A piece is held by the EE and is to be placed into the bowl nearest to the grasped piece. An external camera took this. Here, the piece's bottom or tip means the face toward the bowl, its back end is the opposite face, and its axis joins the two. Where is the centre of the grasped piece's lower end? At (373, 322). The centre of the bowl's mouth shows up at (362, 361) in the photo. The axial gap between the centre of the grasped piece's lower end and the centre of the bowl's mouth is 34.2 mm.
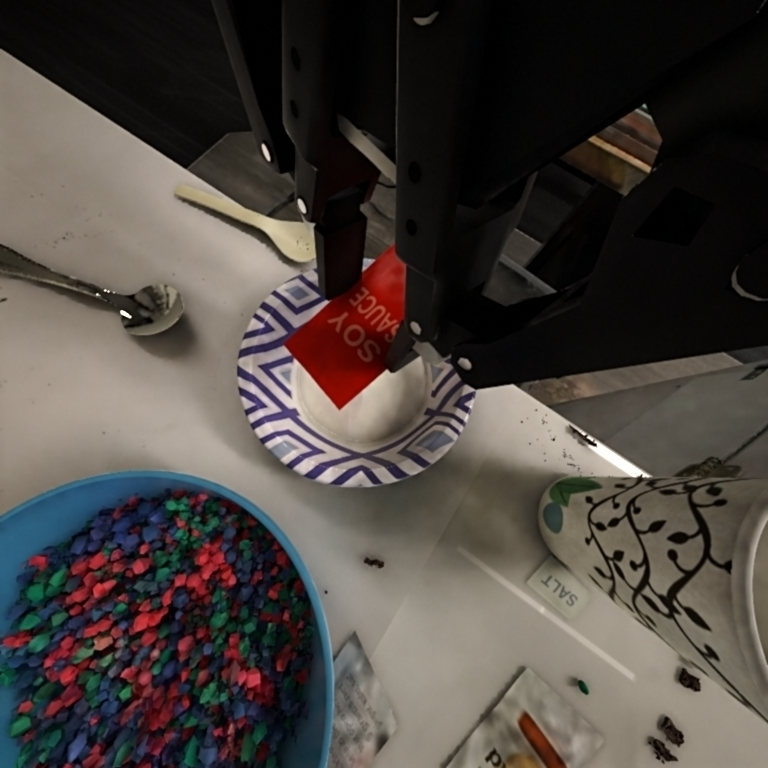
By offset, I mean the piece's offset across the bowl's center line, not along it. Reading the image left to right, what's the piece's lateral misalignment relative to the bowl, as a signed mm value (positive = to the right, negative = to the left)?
+7.2 mm
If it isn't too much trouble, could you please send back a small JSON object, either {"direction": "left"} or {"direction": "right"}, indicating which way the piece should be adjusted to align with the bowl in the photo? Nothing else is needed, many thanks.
{"direction": "left"}
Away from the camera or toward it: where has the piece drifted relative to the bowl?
Away from it
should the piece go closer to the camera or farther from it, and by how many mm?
closer to the camera, 9.3 mm
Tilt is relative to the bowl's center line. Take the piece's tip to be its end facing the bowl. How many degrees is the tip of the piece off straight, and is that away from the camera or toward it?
8°, away from the camera
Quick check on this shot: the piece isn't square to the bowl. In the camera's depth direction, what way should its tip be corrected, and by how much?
Toward the camera, 8°
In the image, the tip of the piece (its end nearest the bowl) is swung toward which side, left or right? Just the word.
right
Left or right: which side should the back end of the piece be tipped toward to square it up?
Right
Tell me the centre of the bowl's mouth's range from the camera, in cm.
16.4 cm
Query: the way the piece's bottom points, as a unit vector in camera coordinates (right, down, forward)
[0.16, 0.08, 0.98]
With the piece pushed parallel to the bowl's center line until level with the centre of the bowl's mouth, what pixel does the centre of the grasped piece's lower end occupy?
(373, 346)
